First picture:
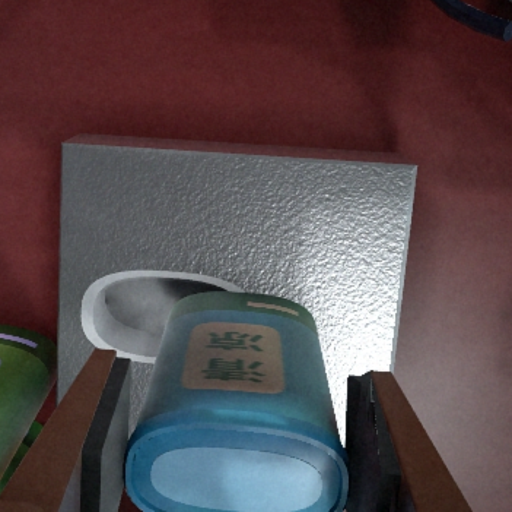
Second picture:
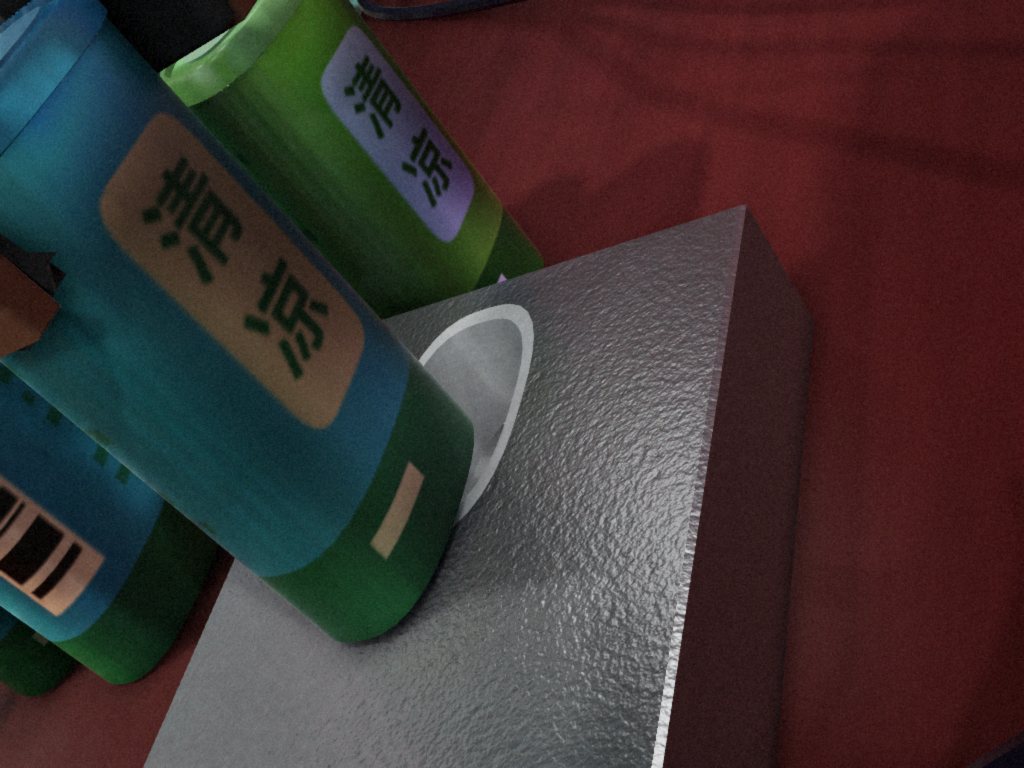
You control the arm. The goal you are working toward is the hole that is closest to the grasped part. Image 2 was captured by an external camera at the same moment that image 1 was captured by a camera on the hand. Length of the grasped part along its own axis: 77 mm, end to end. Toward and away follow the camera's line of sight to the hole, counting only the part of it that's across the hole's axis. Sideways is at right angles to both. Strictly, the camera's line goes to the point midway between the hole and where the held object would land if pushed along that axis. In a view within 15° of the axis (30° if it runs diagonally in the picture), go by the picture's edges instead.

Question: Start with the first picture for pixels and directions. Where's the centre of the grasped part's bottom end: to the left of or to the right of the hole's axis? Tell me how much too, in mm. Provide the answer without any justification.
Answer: right, 19 mm
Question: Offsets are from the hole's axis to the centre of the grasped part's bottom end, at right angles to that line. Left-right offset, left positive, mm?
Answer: -19 mm
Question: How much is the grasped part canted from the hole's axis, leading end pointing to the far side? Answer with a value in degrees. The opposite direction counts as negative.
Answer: -1.3
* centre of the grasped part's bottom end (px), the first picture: [241, 330]
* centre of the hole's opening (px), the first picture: [168, 318]
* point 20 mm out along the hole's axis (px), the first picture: [160, 343]
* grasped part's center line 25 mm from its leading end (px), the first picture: [240, 367]
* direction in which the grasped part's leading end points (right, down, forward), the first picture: [0.07, -0.25, 0.97]
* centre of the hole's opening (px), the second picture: [449, 418]
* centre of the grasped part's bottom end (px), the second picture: [399, 518]
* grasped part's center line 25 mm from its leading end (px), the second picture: [282, 404]
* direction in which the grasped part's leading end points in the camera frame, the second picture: [0.55, 0.64, 0.54]
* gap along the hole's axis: 2 mm
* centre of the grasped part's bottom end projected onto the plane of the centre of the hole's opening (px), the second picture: [407, 525]
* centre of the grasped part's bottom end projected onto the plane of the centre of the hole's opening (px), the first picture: [241, 328]
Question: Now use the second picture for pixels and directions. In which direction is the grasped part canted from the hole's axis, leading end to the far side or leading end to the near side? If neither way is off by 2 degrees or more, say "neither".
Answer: neither
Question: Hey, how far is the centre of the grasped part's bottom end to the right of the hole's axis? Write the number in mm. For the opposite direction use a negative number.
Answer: -15
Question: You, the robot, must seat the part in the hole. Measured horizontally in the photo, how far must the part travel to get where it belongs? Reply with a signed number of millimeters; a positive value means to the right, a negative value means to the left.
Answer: +15 mm
